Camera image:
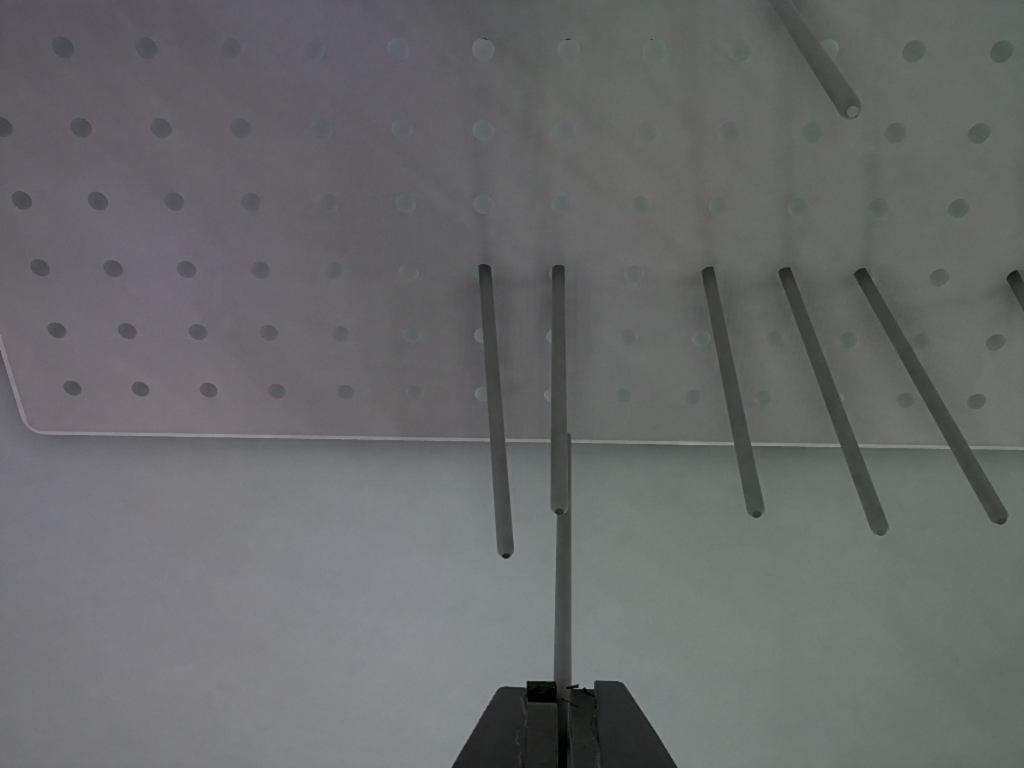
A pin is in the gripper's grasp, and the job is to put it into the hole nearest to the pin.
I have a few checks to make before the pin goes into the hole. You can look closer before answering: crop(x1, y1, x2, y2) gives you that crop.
crop(320, 360, 650, 690)
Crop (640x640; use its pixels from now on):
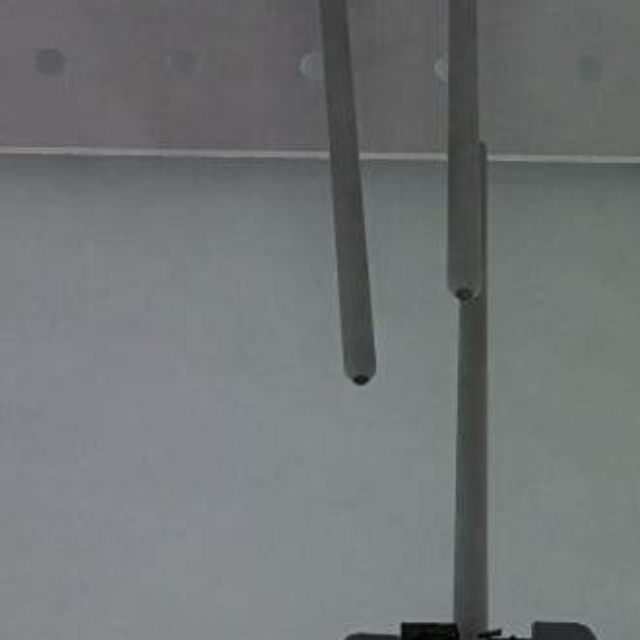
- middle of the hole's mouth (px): (452, 67)
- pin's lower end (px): (474, 145)
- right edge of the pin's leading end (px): (487, 145)
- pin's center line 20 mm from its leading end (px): (473, 319)
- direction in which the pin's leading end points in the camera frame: [0.05, -0.47, 0.88]
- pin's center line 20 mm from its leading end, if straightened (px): (477, 349)
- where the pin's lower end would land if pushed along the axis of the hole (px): (473, 41)
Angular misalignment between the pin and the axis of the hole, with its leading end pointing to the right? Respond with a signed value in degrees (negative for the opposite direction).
1
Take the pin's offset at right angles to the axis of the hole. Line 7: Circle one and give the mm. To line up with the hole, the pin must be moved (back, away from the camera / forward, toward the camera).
Back, away from the camera, 2.3 mm
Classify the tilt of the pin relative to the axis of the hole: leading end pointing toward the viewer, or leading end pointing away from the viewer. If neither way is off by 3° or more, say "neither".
away
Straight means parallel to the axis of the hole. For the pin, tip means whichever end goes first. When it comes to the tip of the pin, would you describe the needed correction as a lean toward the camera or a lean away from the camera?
Toward
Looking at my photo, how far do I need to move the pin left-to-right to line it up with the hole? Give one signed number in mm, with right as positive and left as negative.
-1.5 mm
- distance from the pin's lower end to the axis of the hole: 2.8 mm
